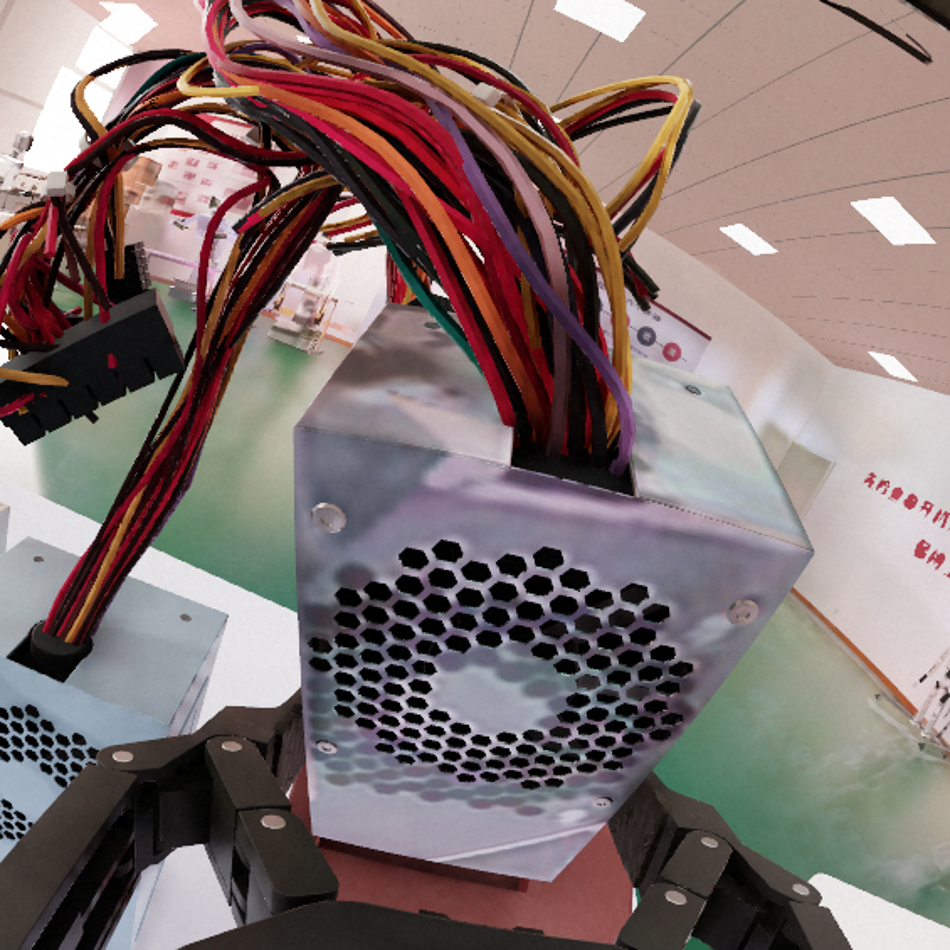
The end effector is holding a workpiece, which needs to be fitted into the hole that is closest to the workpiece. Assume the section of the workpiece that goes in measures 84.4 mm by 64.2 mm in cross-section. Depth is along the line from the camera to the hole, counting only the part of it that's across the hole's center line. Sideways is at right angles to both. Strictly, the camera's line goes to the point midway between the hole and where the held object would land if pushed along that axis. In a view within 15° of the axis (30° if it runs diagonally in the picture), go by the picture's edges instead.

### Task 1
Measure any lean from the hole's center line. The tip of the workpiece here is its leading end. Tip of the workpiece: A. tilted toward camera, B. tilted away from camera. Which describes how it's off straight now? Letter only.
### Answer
A

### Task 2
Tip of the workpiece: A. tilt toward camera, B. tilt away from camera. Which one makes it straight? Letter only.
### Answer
B

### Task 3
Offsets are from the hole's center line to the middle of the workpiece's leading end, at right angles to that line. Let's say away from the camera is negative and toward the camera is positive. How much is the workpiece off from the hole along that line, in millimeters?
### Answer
+4.3 mm

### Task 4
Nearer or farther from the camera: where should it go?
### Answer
farther

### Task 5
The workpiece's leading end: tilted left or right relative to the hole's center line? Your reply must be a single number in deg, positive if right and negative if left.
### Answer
3.8

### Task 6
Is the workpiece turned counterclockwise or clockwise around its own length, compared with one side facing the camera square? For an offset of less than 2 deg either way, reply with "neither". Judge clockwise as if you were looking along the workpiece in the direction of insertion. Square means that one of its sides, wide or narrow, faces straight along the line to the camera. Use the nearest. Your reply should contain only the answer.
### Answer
counterclockwise

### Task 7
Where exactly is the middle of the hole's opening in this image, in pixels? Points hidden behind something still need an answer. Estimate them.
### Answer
(437, 796)

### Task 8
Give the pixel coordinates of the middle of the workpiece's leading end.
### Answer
(446, 781)

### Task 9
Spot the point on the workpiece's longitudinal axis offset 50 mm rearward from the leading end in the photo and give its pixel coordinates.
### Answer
(472, 703)

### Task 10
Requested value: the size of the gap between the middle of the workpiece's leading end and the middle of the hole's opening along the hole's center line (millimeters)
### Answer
26.7 mm

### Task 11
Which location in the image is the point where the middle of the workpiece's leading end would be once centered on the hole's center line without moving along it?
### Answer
(450, 770)

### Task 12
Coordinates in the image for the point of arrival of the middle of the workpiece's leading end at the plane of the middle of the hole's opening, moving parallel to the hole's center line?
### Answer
(434, 805)

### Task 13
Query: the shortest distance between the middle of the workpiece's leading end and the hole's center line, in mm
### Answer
4.4 mm
